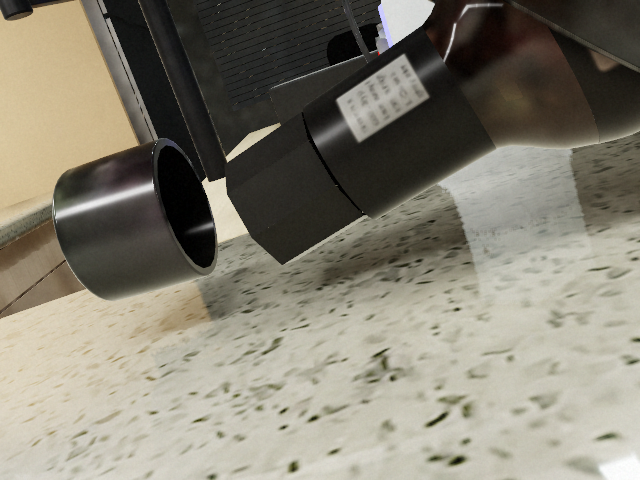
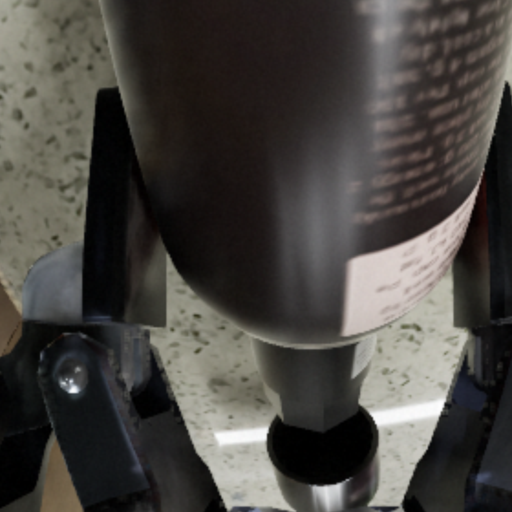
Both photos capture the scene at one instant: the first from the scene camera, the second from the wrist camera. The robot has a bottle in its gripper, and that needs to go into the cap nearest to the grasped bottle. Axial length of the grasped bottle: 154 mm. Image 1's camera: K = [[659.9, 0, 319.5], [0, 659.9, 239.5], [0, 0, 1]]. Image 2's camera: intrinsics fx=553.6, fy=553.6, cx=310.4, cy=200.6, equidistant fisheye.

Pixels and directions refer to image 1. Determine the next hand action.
Swing the bottle's rear end 15 degrees toward the bottom of the picture and 7 degrees to the far side, pivoting on its leading end. Move the bottle 6.4 mm toward the top of the picture and 1.6 mm to the near side. Then push it straight in.
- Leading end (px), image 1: x=261, y=213
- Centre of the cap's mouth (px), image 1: x=187, y=206
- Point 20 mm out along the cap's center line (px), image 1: x=268, y=182
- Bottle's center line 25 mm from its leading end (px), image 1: x=351, y=155
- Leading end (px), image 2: x=315, y=386
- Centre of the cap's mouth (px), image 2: x=322, y=437
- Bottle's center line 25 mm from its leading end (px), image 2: x=314, y=344
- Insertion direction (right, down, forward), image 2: [0.10, 0.86, 0.50]
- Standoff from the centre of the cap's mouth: 16.0 mm
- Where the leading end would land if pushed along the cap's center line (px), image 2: x=319, y=420
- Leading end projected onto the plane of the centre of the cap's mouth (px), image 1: x=198, y=232
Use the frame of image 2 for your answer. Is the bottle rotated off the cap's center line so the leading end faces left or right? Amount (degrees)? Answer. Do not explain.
3 degrees left
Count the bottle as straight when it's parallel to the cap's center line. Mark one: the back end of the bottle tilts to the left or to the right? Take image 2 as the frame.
right
